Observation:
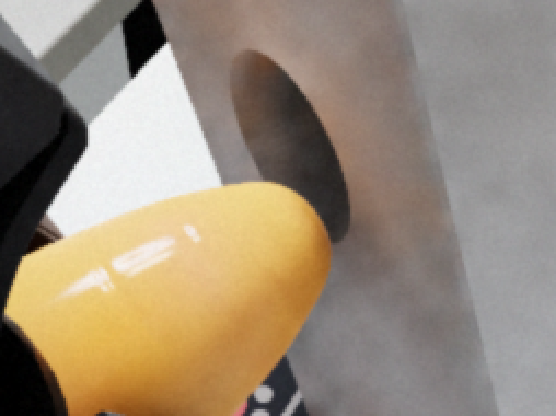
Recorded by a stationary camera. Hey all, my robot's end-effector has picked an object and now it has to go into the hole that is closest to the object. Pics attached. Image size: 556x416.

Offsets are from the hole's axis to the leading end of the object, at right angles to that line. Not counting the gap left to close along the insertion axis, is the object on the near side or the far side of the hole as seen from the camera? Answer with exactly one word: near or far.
near
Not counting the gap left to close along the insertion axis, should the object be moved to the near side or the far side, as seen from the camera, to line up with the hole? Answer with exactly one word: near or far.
far
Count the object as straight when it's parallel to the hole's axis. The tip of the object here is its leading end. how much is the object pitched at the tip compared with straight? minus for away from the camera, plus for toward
+10°
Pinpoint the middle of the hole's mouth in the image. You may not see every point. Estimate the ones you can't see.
(287, 150)
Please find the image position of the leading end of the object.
(315, 214)
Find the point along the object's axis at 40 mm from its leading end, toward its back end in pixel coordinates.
(75, 384)
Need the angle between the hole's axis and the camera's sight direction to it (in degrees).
68 degrees
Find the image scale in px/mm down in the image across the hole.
6.9
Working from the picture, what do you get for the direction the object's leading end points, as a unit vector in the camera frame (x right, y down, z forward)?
[0.79, -0.58, 0.20]
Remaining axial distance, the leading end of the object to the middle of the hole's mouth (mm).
3.0 mm
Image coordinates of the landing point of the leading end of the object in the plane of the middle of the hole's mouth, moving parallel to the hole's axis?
(332, 205)
